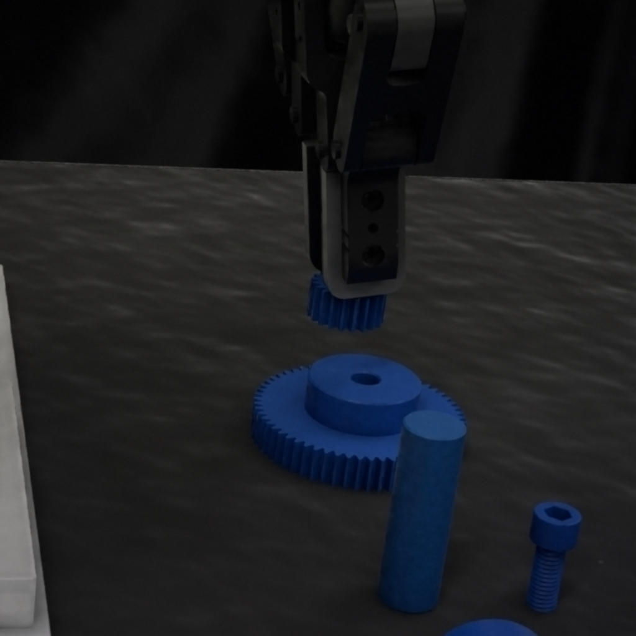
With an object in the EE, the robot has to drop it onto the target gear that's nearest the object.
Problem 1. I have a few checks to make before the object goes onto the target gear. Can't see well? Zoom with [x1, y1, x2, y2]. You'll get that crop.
[160, 210, 490, 540]
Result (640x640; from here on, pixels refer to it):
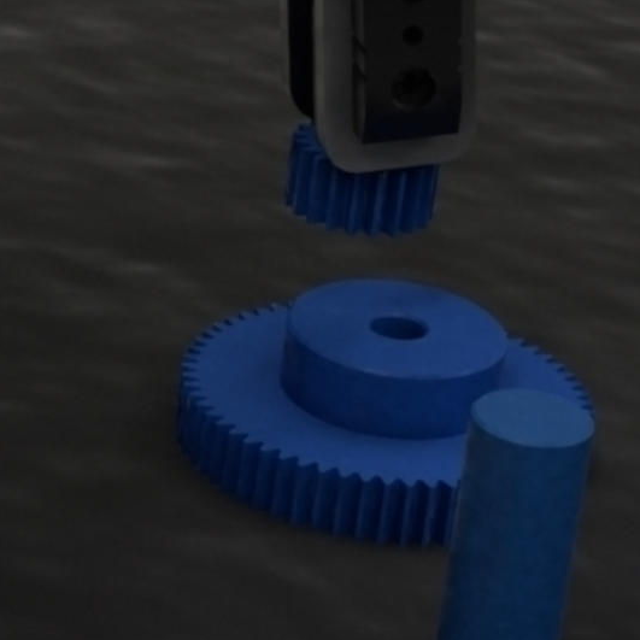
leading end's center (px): (358, 207)
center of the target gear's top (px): (397, 325)
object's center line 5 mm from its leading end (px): (362, 176)
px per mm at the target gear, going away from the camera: 2.9
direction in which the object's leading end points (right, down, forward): [-0.12, 0.92, 0.38]
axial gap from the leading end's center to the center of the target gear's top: 16.9 mm
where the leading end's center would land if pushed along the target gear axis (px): (344, 312)
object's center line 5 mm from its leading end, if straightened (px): (362, 176)
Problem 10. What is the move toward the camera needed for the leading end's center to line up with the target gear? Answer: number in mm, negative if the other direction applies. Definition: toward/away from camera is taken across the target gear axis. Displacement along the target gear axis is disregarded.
2.1
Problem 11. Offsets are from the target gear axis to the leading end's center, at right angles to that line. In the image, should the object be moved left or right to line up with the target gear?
Right
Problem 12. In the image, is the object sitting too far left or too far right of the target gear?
Left
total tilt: 1 degree
